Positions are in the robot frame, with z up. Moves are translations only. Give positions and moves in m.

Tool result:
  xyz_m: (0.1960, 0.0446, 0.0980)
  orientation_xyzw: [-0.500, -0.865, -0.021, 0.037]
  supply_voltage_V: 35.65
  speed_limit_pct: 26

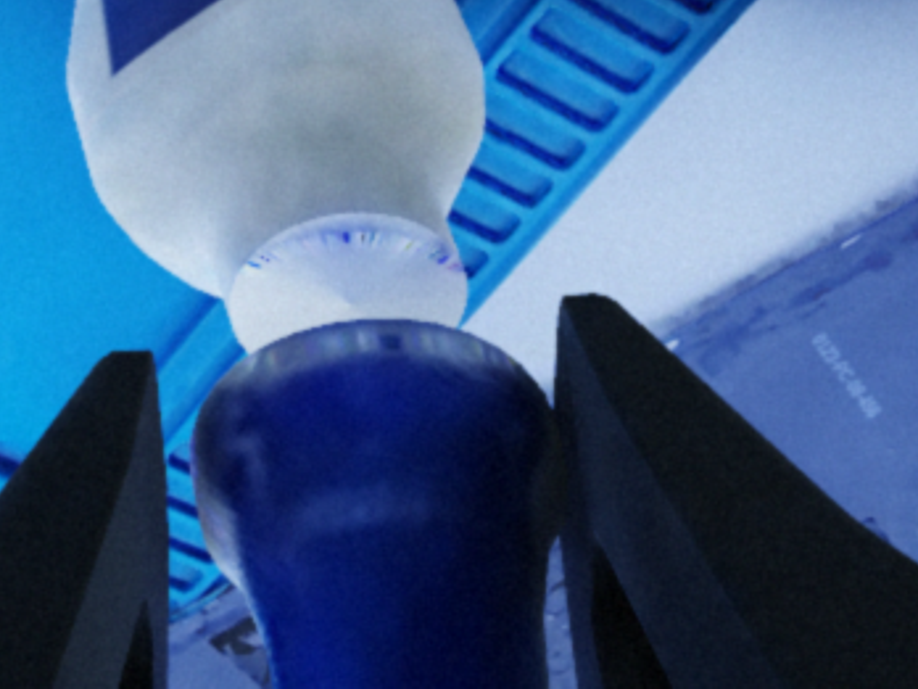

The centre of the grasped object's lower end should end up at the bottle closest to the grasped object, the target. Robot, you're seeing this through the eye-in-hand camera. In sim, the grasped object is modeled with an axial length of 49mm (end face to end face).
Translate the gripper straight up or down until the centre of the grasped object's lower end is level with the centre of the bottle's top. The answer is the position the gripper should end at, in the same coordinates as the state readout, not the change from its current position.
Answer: (0.1960, 0.0446, 0.0766)
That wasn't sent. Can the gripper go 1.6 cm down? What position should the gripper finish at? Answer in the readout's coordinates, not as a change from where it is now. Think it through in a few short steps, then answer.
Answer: Now at (0.1960, 0.0446, 0.0980)
Move by (0.0000, 0.0000, -0.0160)
x: 0.1960 + 0.0000 = 0.1960
y: 0.0446 + 0.0000 = 0.0446
z: 0.0980 - 0.0160 = 0.0820
Final answer: (0.1960, 0.0446, 0.0820)
